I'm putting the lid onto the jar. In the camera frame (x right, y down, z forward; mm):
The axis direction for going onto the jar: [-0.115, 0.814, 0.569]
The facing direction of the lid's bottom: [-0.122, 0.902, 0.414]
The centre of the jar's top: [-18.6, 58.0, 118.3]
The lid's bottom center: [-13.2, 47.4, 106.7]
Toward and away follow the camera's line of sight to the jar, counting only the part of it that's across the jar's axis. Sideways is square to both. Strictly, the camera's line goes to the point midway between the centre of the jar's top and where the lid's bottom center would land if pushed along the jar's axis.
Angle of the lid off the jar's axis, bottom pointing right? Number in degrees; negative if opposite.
-1

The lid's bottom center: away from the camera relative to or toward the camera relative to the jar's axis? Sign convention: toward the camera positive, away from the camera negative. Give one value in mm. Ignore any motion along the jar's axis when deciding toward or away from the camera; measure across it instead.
4

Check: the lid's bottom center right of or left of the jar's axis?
right

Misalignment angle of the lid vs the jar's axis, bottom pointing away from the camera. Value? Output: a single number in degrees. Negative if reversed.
-10
